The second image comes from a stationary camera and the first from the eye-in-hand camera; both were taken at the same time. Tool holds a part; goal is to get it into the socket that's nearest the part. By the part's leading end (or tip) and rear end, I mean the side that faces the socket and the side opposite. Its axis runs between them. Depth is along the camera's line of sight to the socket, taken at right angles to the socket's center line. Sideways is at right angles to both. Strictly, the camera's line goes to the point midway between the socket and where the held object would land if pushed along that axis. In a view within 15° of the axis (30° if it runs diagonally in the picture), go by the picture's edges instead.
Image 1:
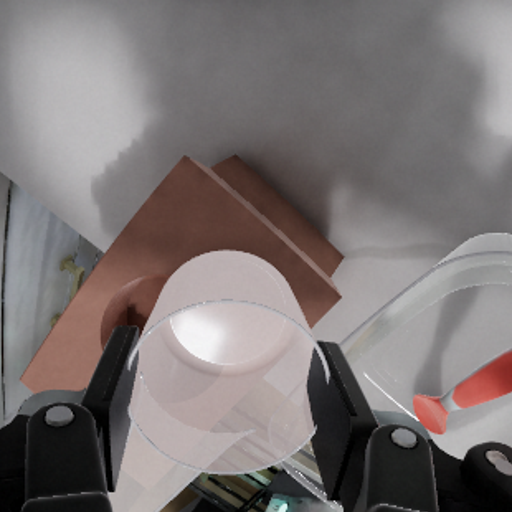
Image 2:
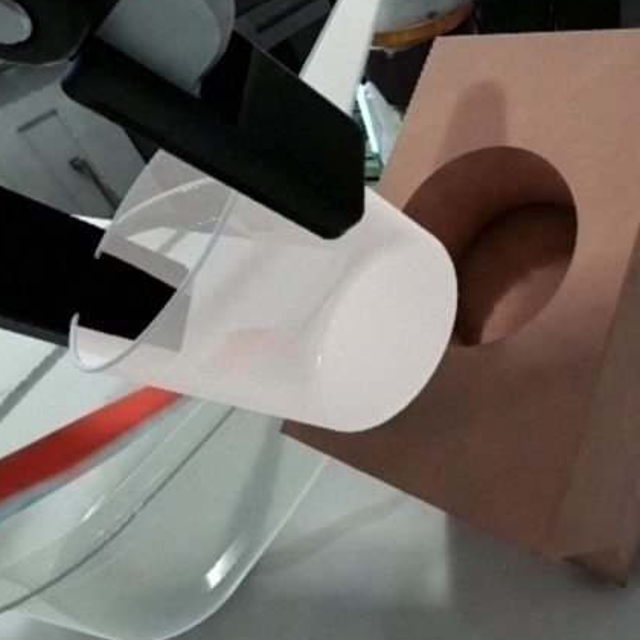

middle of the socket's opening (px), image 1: (161, 341)
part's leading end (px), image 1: (226, 314)
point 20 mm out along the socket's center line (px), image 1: (144, 359)
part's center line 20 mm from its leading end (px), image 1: (226, 342)
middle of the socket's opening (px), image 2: (474, 241)
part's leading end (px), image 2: (383, 329)
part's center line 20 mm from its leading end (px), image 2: (305, 292)
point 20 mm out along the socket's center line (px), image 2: (425, 201)
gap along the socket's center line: 6 mm
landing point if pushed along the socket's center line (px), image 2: (400, 336)
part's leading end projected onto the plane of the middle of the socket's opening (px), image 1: (229, 310)

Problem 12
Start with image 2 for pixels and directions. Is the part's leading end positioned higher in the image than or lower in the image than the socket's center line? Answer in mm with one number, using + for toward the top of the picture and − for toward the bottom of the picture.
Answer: -26

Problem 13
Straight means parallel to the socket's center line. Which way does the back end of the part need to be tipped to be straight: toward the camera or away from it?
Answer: The back end needs to be tipped toward the camera.

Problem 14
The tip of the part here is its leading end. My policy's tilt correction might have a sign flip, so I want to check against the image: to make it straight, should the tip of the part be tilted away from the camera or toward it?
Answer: The tip should be tilted away from the camera.

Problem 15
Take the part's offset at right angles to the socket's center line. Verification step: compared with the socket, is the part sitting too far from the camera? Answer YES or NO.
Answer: YES
